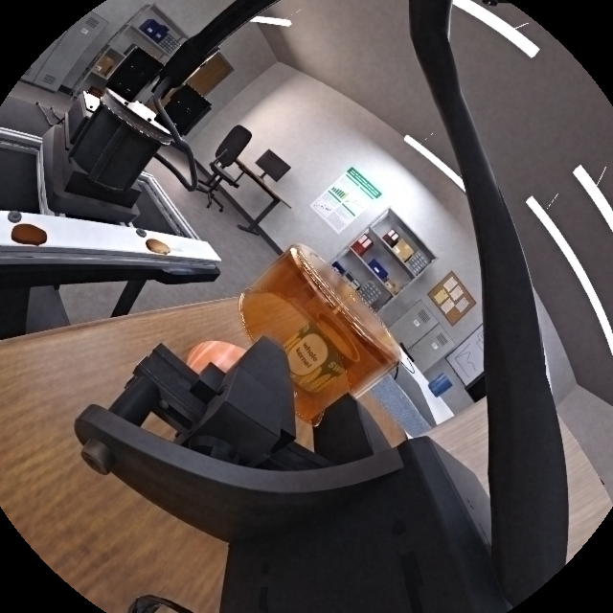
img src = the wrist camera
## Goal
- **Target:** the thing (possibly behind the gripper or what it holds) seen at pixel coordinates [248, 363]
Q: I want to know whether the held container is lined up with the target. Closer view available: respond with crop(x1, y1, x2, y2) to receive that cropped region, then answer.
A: crop(210, 270, 410, 470)
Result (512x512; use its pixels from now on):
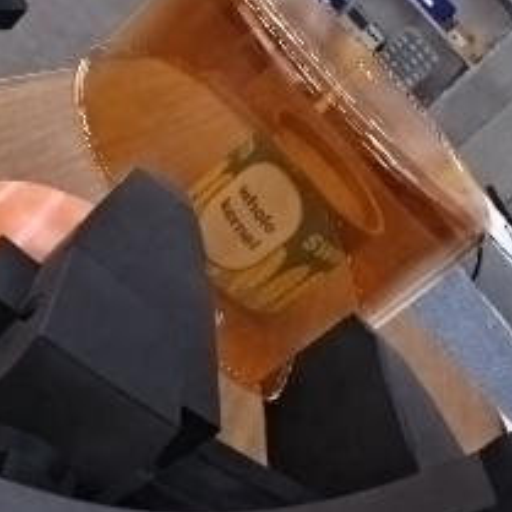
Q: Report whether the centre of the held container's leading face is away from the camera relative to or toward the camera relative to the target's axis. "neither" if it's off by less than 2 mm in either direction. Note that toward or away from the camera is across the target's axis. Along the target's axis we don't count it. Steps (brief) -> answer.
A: Leading end at (232, 190), target at (100, 237)
Gap along the axis ≈ 34.8 mm
Pushed straight on, it lands at (128, 279)
Its miss has a component of 6.8 px toward the camera
Scale that way ≈ 2.28 px/mm
Offset = 6.8 / 2.28 = 3.0 mm
So: Toward
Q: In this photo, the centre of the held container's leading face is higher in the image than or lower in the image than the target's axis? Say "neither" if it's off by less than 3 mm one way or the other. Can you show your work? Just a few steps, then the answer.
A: Leading end at (232, 190), target at (100, 237)
Gap along the axis ≈ 34.8 mm
Pushed straight on, it lands at (128, 279)
Its miss has a component of 50.2 px down in the image
Scale that way ≈ 4.23 px/mm
Offset = 50.2 / 4.23 = 11.9 mm
So: Lower
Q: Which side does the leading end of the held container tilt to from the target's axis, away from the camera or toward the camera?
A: Away
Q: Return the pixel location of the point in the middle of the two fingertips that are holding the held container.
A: (231, 302)
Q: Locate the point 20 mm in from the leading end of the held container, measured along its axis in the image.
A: (300, 130)
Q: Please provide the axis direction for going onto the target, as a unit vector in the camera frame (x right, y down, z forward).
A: [-0.71, 0.66, 0.25]
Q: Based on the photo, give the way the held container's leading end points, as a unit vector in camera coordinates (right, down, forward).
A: [-0.70, 0.66, 0.28]
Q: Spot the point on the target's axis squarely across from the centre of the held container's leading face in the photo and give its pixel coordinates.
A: (199, 146)
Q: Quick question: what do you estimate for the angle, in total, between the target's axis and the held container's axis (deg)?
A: 2
